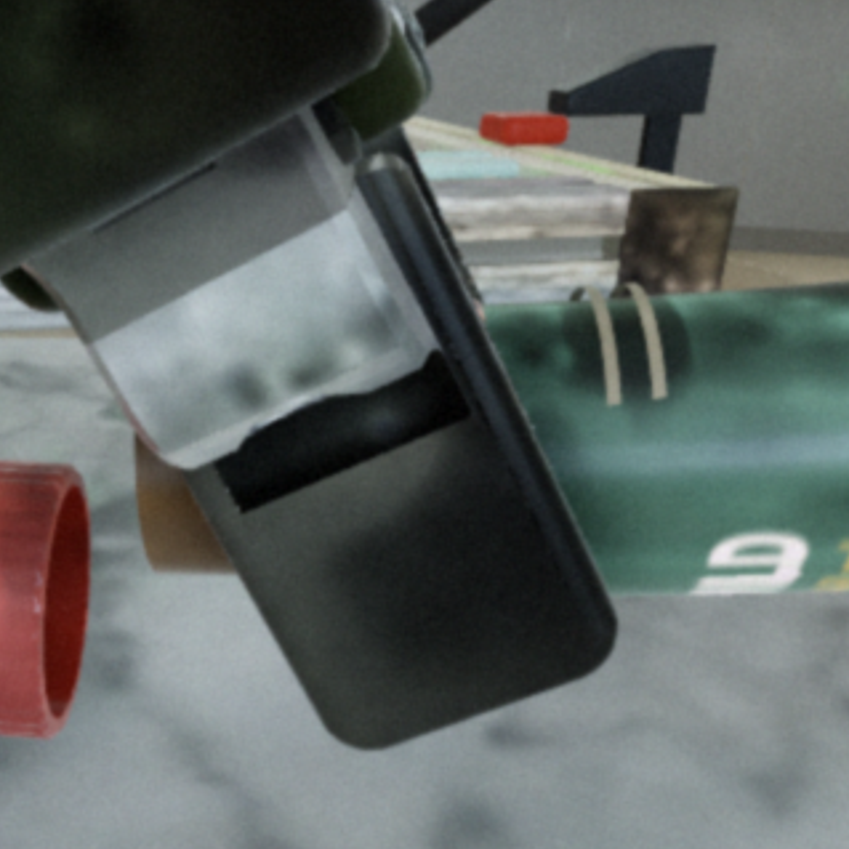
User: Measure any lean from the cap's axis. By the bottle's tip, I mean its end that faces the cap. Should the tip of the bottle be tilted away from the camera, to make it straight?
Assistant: No
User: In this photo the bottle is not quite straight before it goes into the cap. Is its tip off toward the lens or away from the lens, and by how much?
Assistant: Away from the lens, 3°
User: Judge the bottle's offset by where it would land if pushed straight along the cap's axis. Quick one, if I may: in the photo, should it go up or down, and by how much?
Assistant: Down, 12.3 mm
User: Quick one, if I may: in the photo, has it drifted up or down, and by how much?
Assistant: Up, 12.3 mm
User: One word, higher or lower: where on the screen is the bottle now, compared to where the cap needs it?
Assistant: higher
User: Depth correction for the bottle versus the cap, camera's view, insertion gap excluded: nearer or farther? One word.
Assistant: farther
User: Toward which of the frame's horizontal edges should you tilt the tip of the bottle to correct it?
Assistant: Toward the top edge
